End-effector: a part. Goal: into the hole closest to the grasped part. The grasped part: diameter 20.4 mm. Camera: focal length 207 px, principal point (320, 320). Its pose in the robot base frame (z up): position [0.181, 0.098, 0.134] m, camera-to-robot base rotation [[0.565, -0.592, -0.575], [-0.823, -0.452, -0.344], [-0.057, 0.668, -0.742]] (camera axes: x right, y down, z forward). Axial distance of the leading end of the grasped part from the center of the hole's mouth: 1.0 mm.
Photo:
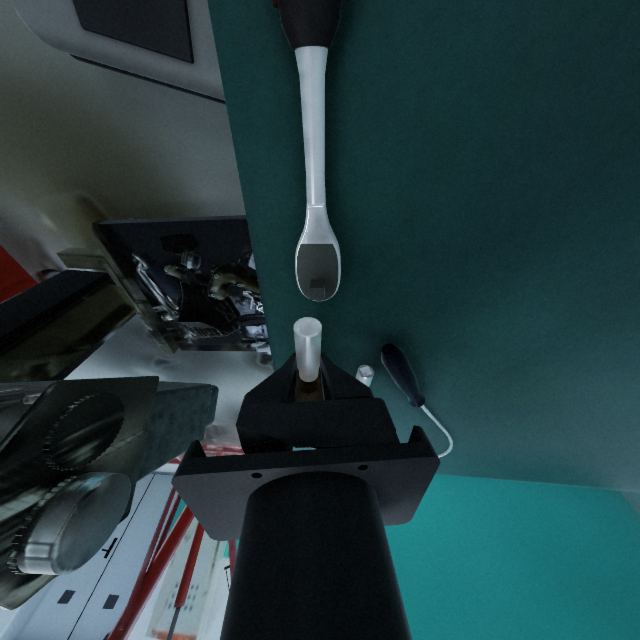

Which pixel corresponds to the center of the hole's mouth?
(308, 382)
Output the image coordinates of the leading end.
(308, 373)
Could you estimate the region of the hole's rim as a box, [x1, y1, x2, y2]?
[296, 372, 320, 393]
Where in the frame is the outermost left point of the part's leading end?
(299, 374)
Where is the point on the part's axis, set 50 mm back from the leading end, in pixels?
(307, 339)
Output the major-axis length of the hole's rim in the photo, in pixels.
24 px
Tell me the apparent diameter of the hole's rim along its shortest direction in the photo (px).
21 px
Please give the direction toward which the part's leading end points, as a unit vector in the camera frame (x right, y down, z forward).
[-0.03, 0.71, 0.70]
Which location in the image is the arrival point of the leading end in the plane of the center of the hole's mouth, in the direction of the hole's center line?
(308, 374)
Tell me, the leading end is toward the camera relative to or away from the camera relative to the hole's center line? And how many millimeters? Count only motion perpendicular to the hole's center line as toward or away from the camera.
Away, 8.3 mm
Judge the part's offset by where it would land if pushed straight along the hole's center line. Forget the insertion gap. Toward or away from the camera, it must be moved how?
Toward the camera
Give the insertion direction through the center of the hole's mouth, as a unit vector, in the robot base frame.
[-0.84, -0.54, 0.00]
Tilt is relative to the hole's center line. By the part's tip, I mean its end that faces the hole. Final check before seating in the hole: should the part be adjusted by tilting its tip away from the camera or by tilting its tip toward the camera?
It should be adjusted by tilting its tip 2° toward the camera.
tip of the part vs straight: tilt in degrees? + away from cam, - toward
+2°
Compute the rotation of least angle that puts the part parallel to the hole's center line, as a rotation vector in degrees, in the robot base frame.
[-1, 2, 0]
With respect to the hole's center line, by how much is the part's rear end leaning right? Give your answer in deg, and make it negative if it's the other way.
0
